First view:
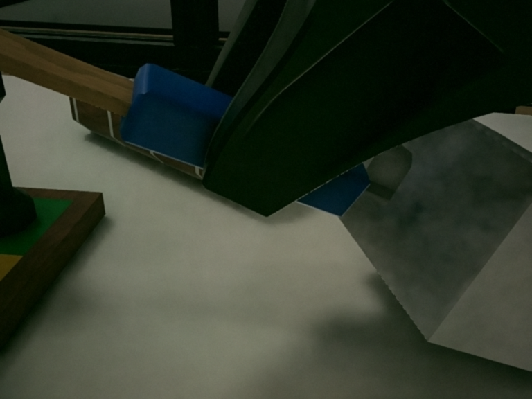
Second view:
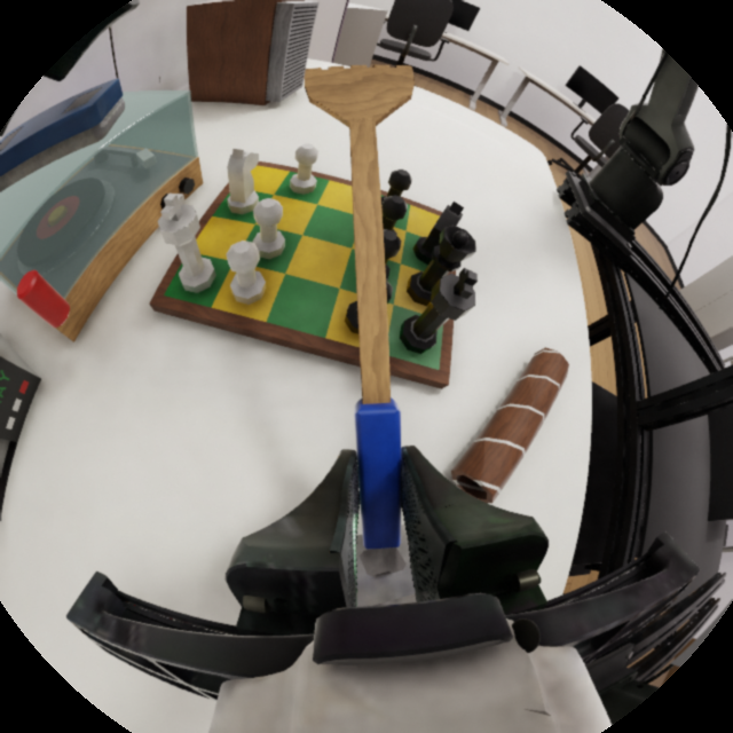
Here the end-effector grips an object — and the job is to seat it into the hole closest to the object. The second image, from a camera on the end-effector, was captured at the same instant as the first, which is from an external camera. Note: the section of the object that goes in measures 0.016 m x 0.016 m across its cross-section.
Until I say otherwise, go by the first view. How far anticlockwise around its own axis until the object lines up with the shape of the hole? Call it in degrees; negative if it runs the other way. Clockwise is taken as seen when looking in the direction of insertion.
16
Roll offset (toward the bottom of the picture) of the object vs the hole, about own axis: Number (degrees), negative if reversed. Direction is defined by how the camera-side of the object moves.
16
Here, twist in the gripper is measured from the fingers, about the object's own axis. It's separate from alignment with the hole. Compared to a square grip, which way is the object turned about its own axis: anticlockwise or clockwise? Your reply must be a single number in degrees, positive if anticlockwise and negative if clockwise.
0
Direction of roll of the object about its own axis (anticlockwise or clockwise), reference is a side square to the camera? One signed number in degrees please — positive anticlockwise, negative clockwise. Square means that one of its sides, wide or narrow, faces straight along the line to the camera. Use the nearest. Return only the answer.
-32
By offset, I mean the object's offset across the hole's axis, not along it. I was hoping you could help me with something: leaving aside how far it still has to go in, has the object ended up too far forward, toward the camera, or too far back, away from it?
back
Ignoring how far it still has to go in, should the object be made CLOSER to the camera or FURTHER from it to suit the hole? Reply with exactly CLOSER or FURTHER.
CLOSER
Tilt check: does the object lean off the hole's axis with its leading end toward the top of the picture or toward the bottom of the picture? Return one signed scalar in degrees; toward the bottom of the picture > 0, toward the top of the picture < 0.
-1
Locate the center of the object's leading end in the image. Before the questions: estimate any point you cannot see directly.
(353, 185)
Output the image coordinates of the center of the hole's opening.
(385, 171)
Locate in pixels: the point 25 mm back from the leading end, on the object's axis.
(277, 156)
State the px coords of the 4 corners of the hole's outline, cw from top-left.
(388, 133), (417, 157), (381, 212), (357, 184)
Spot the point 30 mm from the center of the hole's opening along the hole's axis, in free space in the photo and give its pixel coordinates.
(294, 131)
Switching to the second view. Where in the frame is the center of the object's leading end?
(381, 540)
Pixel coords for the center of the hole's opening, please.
(382, 560)
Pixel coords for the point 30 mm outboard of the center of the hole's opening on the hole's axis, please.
(381, 508)
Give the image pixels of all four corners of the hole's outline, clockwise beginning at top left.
(357, 552), (394, 543), (408, 568), (369, 579)
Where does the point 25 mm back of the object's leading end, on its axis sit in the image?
(380, 495)
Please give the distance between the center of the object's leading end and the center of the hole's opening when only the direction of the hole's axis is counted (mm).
5.1
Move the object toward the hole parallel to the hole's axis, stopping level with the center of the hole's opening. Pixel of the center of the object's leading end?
(381, 547)
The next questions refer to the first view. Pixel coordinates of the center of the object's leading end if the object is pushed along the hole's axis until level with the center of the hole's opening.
(367, 191)
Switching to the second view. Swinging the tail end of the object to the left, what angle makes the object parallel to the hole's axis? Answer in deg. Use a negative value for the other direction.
-1
